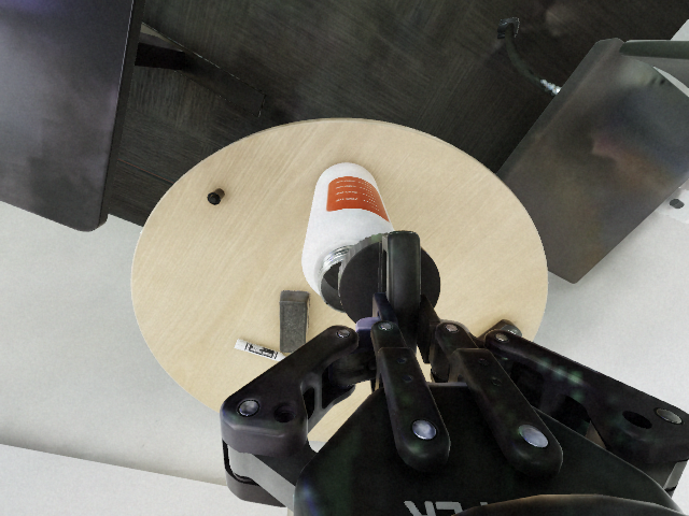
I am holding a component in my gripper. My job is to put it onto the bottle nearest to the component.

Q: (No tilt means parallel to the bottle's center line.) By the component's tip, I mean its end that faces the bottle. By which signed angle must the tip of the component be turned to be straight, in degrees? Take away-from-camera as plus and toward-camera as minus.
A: -14°

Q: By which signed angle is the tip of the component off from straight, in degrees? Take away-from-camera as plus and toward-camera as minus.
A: +14°

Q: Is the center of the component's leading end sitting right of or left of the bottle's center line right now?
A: Right

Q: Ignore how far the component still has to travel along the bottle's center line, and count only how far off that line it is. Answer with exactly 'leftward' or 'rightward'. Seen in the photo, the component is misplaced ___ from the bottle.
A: rightward

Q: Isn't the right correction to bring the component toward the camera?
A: No

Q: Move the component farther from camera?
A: Yes
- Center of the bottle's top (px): [354, 287]
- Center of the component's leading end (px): [385, 278]
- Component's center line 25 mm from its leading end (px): [390, 292]
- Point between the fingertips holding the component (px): [398, 308]
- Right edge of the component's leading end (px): [432, 270]
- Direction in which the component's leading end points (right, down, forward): [-0.02, -0.29, 0.96]
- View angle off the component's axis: 23°
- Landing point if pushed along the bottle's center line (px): [382, 268]
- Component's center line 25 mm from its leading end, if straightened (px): [390, 300]
